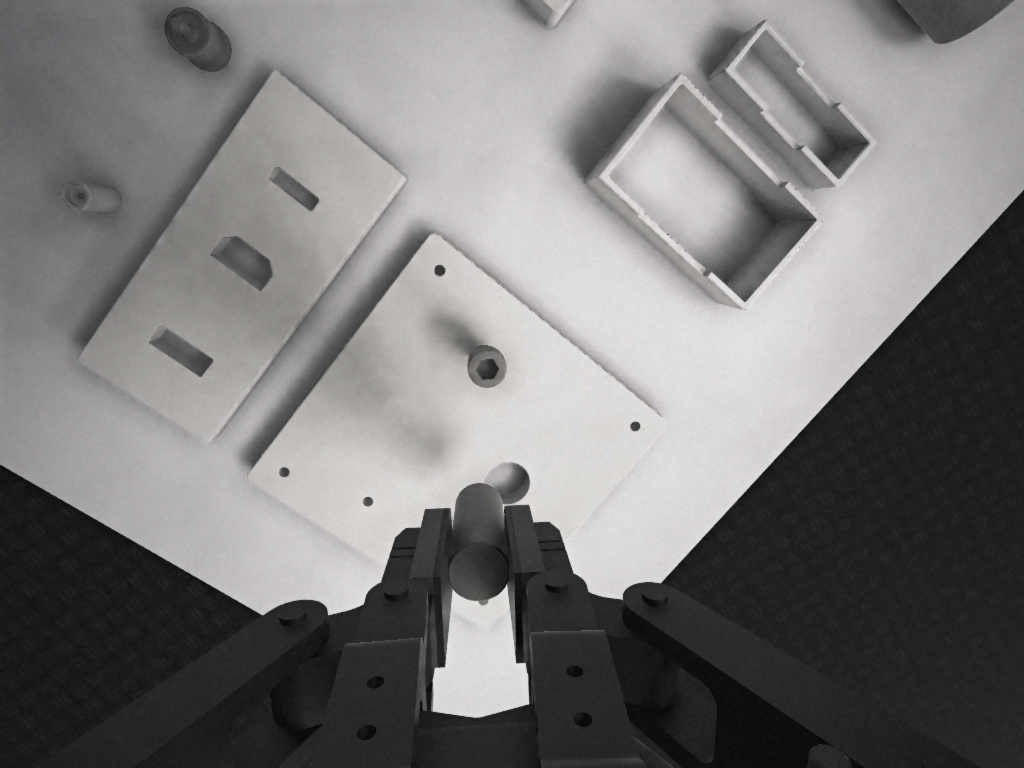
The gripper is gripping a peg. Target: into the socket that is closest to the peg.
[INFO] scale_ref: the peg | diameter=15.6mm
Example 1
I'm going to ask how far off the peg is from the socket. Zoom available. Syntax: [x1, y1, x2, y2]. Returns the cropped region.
[350, 390, 580, 620]
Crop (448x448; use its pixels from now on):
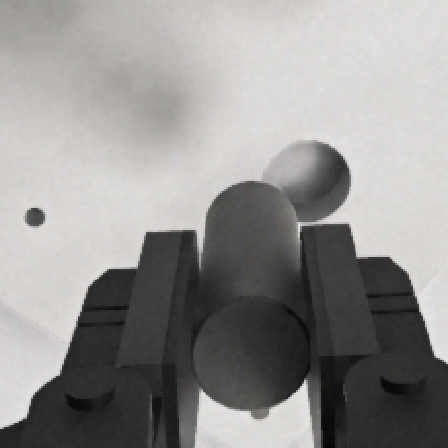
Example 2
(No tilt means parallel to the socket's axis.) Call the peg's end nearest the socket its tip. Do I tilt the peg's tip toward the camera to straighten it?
Yes.
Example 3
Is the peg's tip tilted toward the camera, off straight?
No.
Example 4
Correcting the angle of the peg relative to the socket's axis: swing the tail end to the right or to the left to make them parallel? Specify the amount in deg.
1° right
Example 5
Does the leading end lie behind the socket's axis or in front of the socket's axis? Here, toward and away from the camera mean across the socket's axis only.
in front
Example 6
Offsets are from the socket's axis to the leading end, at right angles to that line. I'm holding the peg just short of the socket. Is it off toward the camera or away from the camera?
It's off toward the camera.
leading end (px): (251, 224)
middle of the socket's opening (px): (305, 182)
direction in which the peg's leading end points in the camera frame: [-0.06, -0.13, 0.99]
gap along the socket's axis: 21.6 mm
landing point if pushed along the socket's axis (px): (246, 172)
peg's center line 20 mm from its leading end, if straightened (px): (256, 284)
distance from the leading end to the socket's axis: 11.4 mm
